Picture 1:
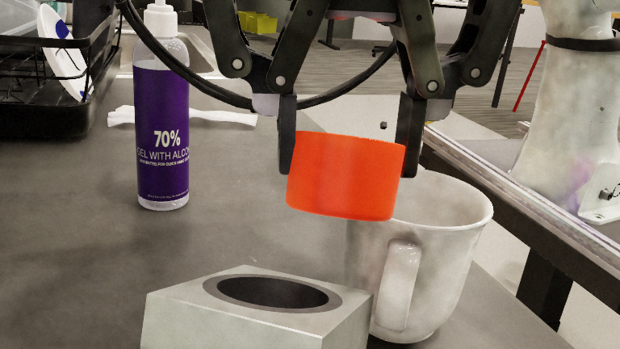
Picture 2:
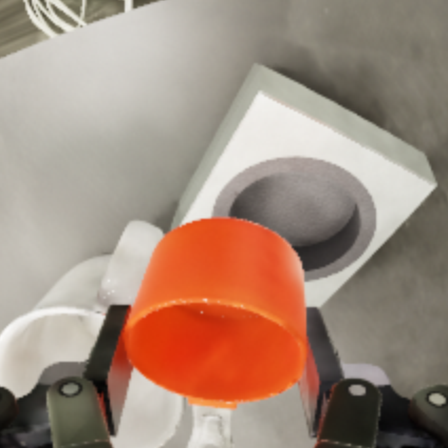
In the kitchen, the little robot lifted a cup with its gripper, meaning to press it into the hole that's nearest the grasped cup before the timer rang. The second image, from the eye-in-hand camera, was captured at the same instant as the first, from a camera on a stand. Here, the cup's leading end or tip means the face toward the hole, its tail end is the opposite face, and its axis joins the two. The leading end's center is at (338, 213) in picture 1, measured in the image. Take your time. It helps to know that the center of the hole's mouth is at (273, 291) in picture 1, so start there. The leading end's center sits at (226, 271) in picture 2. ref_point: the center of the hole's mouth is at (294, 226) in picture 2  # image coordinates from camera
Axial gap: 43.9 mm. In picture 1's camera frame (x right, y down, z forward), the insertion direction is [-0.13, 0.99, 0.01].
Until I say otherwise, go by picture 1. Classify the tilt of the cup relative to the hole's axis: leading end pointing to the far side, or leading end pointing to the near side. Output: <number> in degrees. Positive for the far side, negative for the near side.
0
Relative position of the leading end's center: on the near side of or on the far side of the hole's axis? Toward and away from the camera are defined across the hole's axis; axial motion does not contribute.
near side
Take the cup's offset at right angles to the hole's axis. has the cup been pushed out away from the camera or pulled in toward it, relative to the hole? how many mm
pulled in toward the camera, 13.4 mm
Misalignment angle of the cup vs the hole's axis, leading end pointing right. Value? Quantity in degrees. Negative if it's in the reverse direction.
0
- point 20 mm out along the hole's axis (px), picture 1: (278, 251)
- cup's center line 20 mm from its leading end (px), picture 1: (343, 171)
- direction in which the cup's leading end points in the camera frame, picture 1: [-0.14, 0.99, 0.02]
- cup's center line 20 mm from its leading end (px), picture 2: (220, 318)
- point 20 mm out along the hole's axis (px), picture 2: (294, 260)
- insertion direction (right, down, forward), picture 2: [0.15, -0.63, 0.76]
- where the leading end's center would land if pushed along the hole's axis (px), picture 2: (237, 191)
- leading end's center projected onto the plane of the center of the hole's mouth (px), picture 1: (325, 305)
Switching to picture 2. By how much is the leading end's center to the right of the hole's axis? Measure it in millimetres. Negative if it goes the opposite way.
-24.0
